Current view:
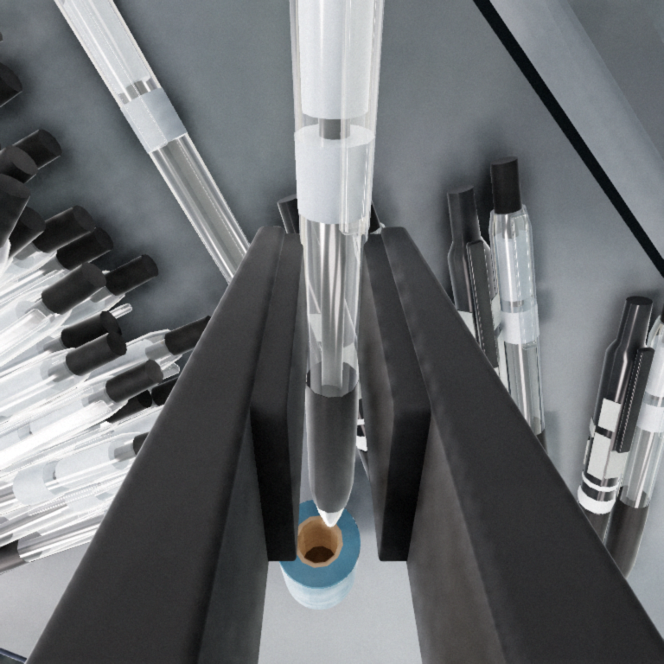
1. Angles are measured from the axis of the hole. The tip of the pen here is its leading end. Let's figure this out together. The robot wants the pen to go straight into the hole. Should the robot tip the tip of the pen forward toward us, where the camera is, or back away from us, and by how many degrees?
Back away from us, 10 degrees.

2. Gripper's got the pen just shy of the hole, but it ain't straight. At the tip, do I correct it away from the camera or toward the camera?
Away

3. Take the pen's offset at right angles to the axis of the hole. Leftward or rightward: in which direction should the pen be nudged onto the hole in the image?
Leftward
